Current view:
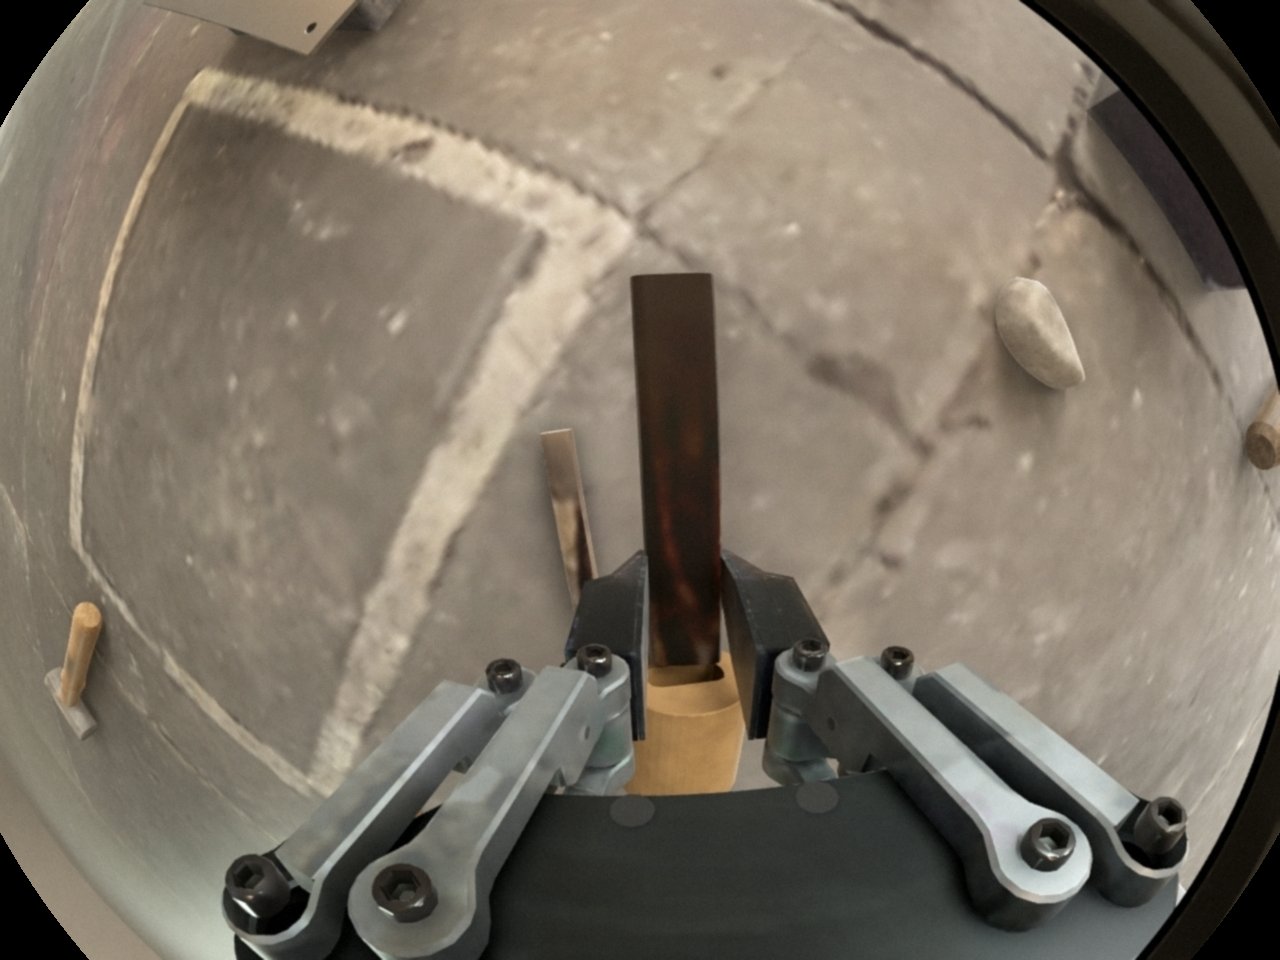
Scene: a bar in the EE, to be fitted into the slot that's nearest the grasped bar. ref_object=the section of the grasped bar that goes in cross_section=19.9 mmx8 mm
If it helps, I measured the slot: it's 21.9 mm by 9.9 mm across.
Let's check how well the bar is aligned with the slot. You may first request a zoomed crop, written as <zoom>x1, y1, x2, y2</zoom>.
<zoom>560, 410, 910, 760</zoom>
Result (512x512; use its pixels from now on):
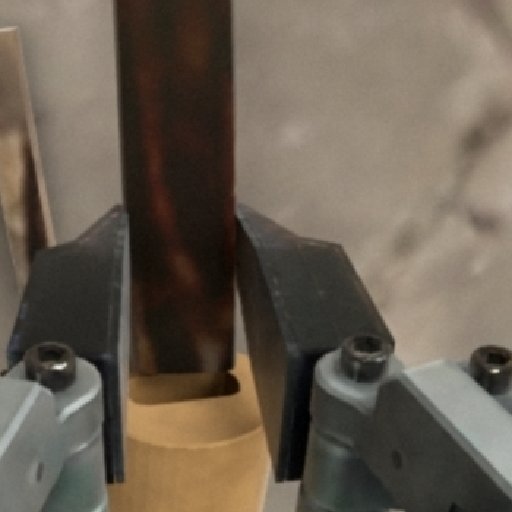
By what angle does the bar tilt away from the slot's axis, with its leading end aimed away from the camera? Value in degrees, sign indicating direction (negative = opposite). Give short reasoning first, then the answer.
Leading end at (183, 363)
50 mm back along its center line: (177, 105)
If it were straight, that would be at (202, 104)
The difference has a component of 1.5 px closer to the camera
At about 1.1 px/mm, that's 1.5 / 1.1 = 1.4 mm
Its tail end leans asin(1.4 / 50) = 2° that way, so its leading end points farther from the camera
So: 2
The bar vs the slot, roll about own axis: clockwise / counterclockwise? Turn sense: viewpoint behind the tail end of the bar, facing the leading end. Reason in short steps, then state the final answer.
Across its leading end, its midline runs from (131, 364) to (235, 360)
Matched to the slot, that would run from (132, 372) to (232, 353)
So it's rolled about 15° clockwise
So: clockwise
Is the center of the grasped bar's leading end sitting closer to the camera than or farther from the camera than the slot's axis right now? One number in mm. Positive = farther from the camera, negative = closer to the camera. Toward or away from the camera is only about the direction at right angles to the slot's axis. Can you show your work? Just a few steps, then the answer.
Leading end at (183, 363), slot at (182, 386)
Gap along the axis ≈ 2.3 mm
Pushed straight in, it lands at (182, 373)
Its miss has a component of 13.2 px farther from the camera
Scale that way ≈ 2.75 px/mm
Offset = 13.2 / 2.75 = 4.8 mm
So: 4.8
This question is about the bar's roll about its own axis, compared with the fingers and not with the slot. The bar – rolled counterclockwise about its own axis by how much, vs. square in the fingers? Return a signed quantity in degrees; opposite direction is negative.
-1
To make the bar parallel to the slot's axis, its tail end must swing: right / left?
right
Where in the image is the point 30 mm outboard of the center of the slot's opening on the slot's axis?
(194, 238)
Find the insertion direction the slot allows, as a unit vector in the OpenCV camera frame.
[-0.04, 0.98, 0.18]
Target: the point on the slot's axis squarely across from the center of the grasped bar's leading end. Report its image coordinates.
(183, 376)
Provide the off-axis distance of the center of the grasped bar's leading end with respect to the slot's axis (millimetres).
4.8 mm
